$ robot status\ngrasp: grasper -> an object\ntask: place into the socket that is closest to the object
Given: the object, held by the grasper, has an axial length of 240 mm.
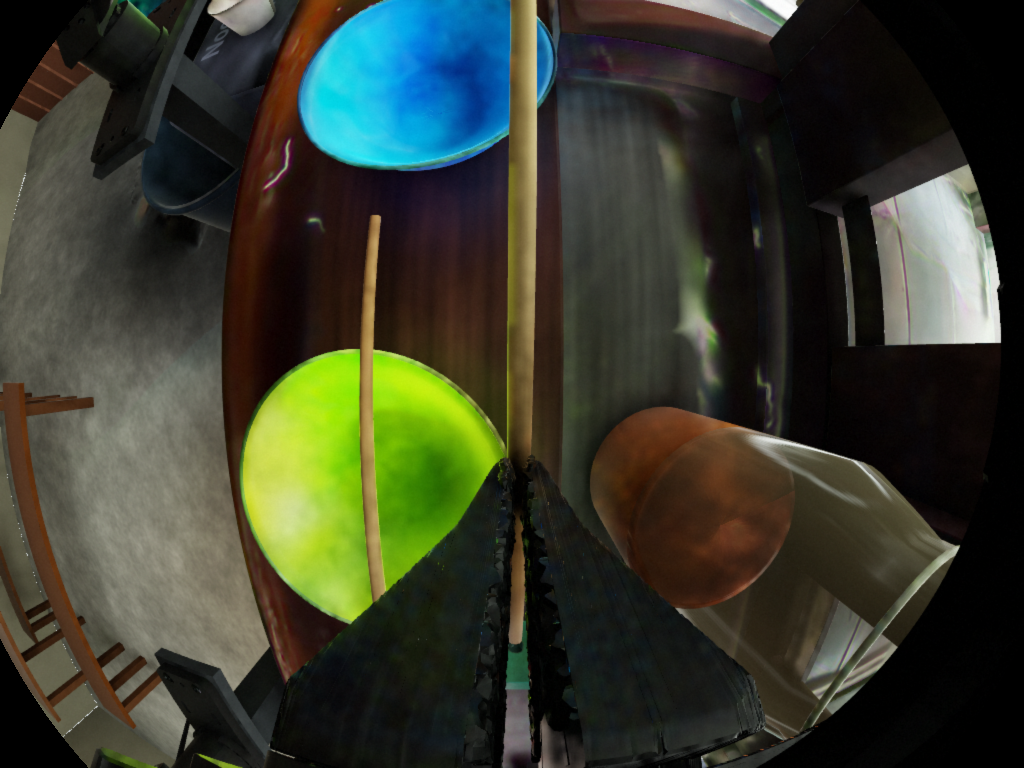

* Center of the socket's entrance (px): (515, 646)
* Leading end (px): (515, 638)
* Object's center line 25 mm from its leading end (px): (515, 616)
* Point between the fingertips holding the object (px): (518, 476)
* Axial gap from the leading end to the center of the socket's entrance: 21.1 mm
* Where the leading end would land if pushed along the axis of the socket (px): (514, 652)
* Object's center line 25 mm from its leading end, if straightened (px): (515, 616)
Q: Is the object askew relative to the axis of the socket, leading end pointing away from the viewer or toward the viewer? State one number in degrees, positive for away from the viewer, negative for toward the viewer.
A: 0
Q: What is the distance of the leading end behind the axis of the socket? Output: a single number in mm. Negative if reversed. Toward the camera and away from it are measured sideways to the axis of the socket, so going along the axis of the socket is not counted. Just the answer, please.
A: -3.9
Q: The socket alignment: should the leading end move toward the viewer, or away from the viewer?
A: Away
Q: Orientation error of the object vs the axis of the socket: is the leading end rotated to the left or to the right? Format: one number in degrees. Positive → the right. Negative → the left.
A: 0
